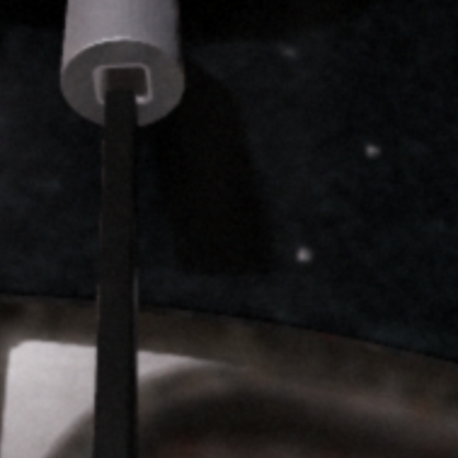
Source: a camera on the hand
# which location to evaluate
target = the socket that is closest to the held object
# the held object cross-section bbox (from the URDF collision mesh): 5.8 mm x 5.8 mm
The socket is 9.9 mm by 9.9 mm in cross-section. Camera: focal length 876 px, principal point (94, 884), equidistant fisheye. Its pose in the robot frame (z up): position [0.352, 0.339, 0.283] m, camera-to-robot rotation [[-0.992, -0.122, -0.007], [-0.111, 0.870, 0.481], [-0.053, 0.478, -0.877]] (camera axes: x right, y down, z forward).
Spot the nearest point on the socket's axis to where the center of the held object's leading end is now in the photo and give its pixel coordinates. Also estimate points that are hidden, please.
(122, 113)
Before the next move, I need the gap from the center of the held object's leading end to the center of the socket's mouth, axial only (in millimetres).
11.5 mm
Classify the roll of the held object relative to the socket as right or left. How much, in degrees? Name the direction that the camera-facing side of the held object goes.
Unclear from this view: somewhere between 11 degrees left and 17 degrees right. A closer look or another angle would help.
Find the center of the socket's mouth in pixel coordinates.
(122, 84)
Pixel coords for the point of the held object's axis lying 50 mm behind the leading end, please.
(118, 254)
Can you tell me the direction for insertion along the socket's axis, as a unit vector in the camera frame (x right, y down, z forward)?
[0.02, -1.00, 0.07]
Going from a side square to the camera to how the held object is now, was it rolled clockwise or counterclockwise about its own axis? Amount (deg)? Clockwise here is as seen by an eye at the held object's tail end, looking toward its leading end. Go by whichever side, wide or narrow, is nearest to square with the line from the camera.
Hard to tell from this view: somewhere between 8 degrees counterclockwise and 36 degrees counterclockwise. A closer look or another angle would help.
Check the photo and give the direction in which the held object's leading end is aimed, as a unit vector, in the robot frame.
[0.10, -0.82, -0.56]
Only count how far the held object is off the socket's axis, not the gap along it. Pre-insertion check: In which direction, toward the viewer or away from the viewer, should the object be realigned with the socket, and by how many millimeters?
Away from the viewer, 4.0 mm
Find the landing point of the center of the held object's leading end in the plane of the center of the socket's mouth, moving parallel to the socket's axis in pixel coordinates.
(121, 70)
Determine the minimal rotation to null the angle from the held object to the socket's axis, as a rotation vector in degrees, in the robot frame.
[-1, 0, 0]
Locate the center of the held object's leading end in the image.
(121, 98)
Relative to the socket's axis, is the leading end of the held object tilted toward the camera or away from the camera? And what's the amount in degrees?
away, 1 degree
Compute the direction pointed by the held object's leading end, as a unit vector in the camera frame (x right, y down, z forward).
[0.02, -1.00, 0.09]
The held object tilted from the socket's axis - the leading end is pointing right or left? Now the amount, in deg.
0 degrees
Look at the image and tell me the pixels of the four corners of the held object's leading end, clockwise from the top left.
(103, 89), (133, 86), (138, 107), (109, 111)
